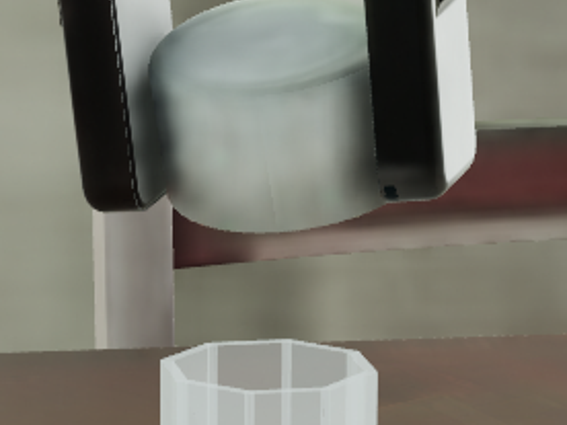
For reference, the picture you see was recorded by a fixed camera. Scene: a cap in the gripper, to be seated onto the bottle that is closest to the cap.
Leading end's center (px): (298, 174)
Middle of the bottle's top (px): (268, 365)
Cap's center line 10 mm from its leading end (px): (285, 93)
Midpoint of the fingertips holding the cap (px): (288, 192)
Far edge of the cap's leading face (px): (294, 120)
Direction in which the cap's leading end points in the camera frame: [0.17, 0.88, 0.44]
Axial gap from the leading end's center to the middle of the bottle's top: 21.2 mm
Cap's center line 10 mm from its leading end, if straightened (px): (299, 86)
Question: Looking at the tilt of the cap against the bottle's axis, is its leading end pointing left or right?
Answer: Right
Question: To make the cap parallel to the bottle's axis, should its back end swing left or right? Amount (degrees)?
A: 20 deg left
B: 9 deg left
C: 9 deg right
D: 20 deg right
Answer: C
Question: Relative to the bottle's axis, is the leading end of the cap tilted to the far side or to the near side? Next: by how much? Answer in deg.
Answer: 12 deg to the far side
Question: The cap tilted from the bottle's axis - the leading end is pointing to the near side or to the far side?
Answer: Far side
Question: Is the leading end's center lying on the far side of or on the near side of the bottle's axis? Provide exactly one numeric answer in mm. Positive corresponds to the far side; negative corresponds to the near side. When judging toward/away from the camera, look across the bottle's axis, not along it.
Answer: 4.0
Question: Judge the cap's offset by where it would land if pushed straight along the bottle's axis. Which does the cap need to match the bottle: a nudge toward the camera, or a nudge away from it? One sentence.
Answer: It needs a nudge toward the camera.
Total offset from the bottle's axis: 5.1 mm
